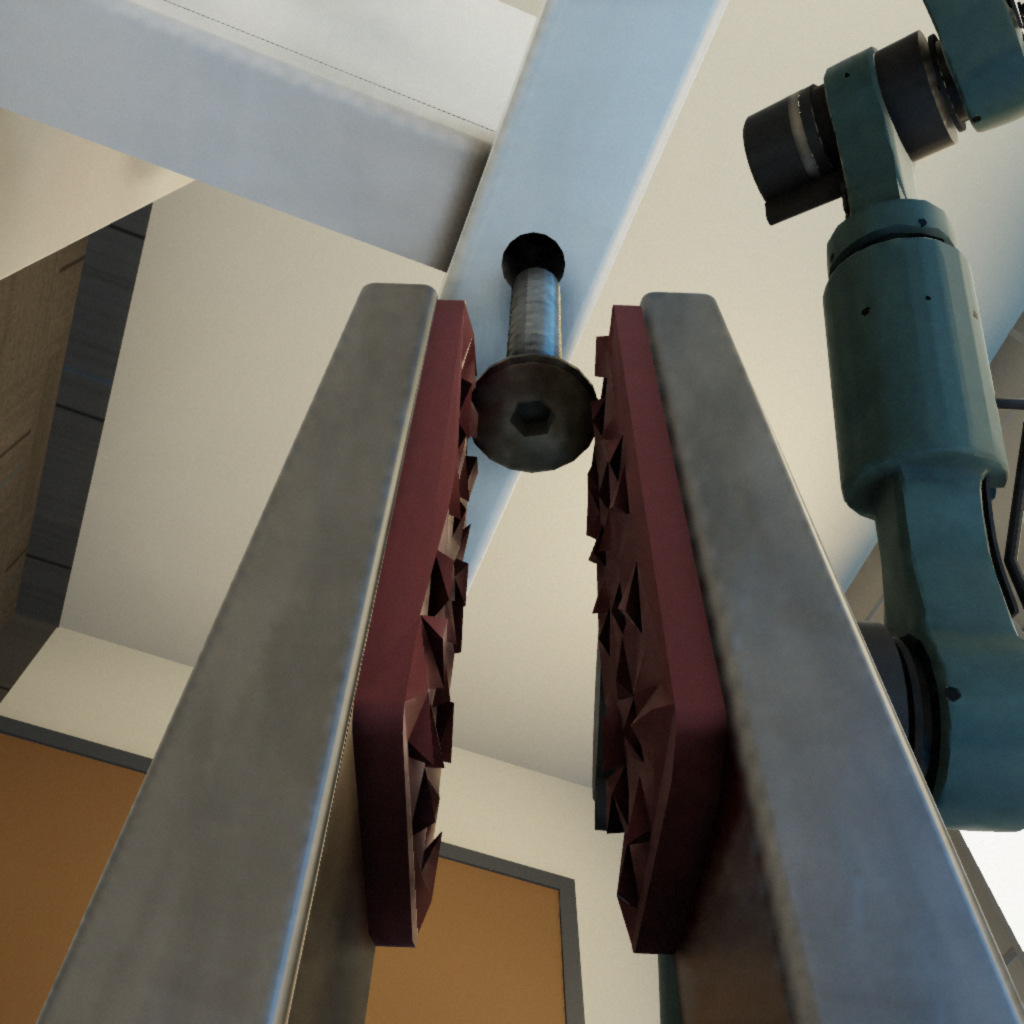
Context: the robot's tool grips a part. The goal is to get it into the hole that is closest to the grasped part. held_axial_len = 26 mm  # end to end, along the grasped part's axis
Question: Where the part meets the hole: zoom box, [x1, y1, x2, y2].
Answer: [350, 120, 670, 440]
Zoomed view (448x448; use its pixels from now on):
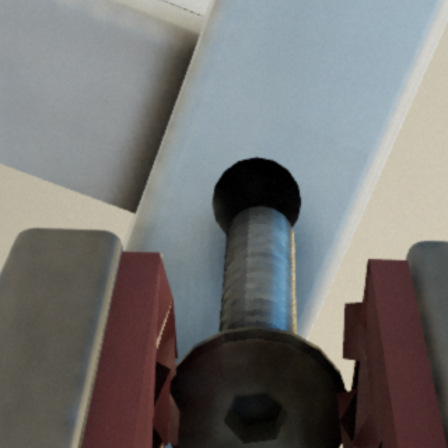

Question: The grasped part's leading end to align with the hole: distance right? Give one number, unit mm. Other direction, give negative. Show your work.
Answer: Leading end at (260, 235), hole at (256, 202)
Gap along the axis ≈ 3.2 mm
Pushed straight in, it lands at (259, 223)
Its miss has a component of 3.6 px right
Scale that way ≈ 13.84 px/mm
Offset = 3.6 / 13.84 = 0.3 mm
Answer: -0.3

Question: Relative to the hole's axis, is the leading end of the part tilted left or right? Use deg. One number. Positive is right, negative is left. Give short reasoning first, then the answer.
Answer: Leading end at (260, 235)
20 mm back along its center line: (256, 368)
If it were straight, that would be at (262, 333)
The difference has a component of 5.5 px left
At about 17.25 px/mm, that's 5.5 / 17.25 = 0.3 mm
Its back end leans asin(0.3 / 20) = 1° that way, so its leading end points right
Answer: 1

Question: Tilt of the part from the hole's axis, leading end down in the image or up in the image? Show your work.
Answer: Leading end at (260, 235)
20 mm back along its center line: (256, 368)
If it were straight, that would be at (262, 333)
The difference has a component of 36.0 px down in the image
At about 16.33 px/mm, that's 36.0 / 16.33 = 2.2 mm
Its back end leans asin(2.2 / 20) = 6° that way, so its leading end points up in the image
Answer: up

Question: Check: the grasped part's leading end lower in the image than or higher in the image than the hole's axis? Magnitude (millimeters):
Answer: lower, 1.5 mm

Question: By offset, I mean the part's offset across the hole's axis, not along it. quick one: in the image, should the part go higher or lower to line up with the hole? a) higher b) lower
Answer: a

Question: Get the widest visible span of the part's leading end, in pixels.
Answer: 68 px

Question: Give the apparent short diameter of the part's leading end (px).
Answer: 63 px

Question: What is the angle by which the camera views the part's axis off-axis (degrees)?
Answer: 22°

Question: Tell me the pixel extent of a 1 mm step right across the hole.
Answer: 13.9

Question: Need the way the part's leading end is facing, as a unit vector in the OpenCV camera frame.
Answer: [0.03, -0.58, 0.82]

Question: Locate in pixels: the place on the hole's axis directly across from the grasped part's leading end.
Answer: (256, 214)
